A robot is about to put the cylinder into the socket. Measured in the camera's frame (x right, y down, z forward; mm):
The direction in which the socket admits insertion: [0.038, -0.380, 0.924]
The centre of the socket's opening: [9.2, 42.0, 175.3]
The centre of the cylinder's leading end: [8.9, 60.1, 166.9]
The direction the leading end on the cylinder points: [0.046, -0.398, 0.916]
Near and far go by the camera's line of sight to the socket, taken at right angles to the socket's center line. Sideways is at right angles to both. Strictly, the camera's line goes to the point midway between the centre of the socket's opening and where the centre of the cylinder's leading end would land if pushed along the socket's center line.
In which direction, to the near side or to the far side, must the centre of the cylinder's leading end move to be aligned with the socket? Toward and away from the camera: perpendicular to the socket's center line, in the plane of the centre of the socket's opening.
near side
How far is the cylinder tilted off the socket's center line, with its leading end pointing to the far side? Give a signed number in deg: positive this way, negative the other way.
-1
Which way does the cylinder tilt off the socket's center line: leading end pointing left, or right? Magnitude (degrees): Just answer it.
right, 1 deg
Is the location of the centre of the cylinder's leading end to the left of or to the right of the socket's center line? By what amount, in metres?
0.000 m
